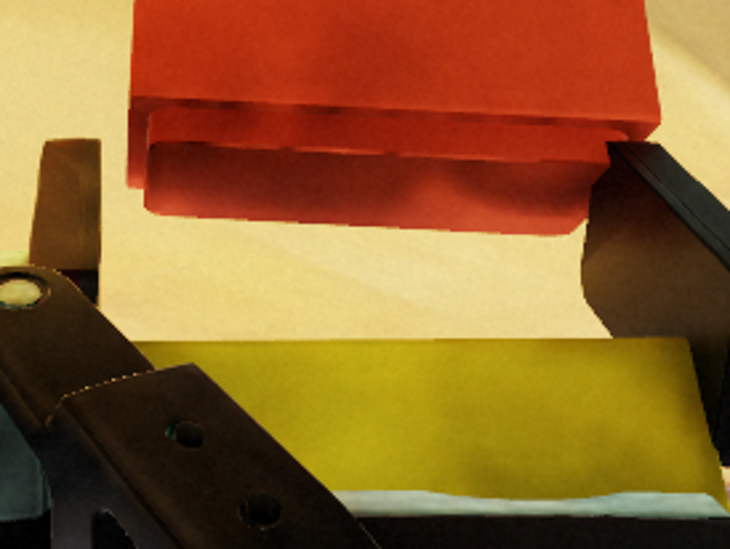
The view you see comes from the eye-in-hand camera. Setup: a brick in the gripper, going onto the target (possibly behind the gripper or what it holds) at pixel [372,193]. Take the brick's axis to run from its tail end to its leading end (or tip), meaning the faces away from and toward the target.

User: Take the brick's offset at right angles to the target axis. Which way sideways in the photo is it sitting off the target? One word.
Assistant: left
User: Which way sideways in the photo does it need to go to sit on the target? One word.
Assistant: right
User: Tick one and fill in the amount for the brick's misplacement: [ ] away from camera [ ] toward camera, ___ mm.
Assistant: Toward camera, 8.2 mm
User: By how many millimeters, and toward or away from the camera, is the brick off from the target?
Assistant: 8.2 mm toward the camera.
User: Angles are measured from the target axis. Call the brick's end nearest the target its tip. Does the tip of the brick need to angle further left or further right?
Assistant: Further right
